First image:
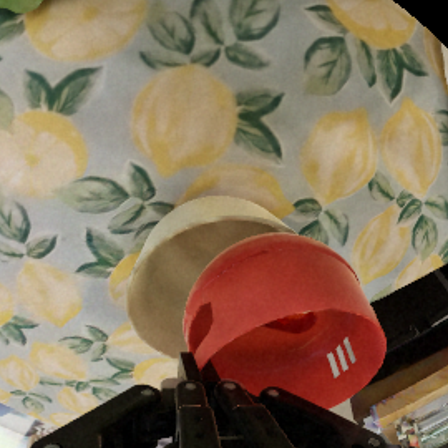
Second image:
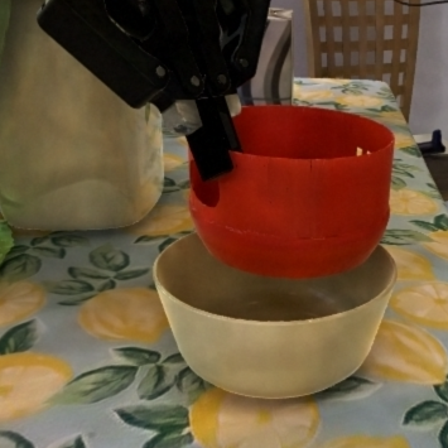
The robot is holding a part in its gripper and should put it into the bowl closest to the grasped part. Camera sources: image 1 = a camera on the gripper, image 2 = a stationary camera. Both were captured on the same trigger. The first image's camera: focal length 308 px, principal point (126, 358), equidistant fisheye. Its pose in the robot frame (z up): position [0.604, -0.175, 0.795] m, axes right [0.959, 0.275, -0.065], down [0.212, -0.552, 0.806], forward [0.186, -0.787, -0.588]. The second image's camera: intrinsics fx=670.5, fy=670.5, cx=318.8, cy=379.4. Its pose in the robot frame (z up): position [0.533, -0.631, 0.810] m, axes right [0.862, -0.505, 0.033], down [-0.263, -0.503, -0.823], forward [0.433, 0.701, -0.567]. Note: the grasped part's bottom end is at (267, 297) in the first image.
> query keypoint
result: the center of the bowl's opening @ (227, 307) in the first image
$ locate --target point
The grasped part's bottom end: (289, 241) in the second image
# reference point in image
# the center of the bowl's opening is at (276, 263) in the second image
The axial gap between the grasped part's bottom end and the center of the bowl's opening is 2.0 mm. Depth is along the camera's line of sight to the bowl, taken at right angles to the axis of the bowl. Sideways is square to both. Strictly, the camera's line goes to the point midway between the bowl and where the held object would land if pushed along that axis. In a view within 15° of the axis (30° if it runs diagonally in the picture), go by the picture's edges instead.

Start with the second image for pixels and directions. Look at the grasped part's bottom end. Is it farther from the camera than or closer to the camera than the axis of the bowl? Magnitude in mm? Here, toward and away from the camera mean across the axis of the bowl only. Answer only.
28.3 mm farther
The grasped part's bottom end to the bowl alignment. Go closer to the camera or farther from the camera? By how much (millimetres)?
28.3 mm closer
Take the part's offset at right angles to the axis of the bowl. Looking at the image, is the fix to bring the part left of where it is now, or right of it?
The fix is to bring it left.
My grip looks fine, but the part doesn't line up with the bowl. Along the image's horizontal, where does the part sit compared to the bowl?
To the right of it.
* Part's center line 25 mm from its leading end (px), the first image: (276, 324)
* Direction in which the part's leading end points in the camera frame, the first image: [0.06, -0.81, 0.58]
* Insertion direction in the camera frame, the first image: [0.06, -0.81, 0.59]
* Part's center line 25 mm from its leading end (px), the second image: (290, 203)
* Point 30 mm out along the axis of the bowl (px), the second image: (276, 215)
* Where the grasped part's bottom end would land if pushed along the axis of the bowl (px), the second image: (289, 244)
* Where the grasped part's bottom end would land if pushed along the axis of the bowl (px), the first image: (266, 295)
